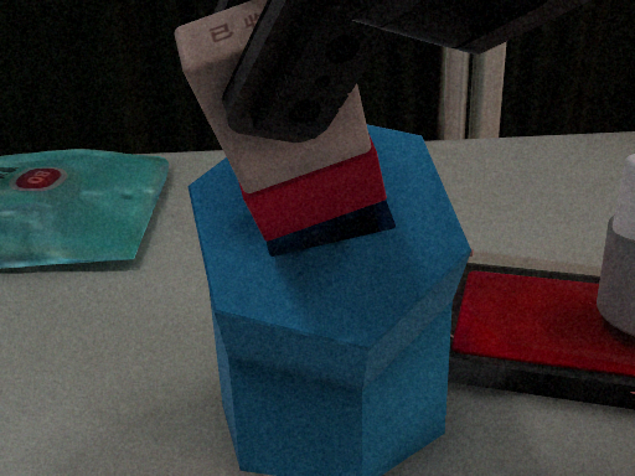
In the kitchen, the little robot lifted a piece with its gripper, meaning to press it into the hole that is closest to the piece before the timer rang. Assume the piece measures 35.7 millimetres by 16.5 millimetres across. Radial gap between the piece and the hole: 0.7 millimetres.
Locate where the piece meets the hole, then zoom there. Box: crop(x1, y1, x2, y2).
crop(160, 0, 520, 360)
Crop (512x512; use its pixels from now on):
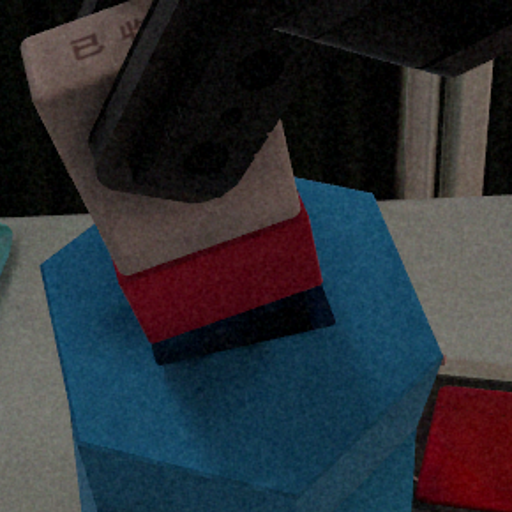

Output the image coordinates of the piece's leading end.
[225, 283]

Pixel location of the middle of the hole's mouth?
[235, 308]

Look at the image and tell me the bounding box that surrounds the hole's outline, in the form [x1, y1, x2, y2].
[136, 253, 336, 366]

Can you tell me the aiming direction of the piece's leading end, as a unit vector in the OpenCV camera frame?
[0.21, 0.52, 0.83]

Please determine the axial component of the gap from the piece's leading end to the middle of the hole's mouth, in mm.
6.9 mm

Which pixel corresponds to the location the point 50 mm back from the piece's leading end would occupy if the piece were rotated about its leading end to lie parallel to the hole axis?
[225, 104]

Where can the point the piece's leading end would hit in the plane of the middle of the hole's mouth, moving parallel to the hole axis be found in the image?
[225, 301]

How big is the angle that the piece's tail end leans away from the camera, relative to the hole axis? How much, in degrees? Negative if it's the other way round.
1.4

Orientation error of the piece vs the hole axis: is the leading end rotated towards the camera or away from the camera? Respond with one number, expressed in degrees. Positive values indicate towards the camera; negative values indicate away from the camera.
1.4

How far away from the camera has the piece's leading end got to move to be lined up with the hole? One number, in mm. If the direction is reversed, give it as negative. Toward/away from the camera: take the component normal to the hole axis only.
-1.6

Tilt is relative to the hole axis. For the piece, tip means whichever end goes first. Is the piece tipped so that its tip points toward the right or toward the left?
Its tip points toward the right.

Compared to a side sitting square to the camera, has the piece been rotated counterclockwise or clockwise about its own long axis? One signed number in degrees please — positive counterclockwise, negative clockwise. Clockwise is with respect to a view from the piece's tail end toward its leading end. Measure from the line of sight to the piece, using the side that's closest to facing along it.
-0.7

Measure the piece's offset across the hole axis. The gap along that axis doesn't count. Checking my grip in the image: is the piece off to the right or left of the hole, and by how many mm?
Left, 2.1 mm
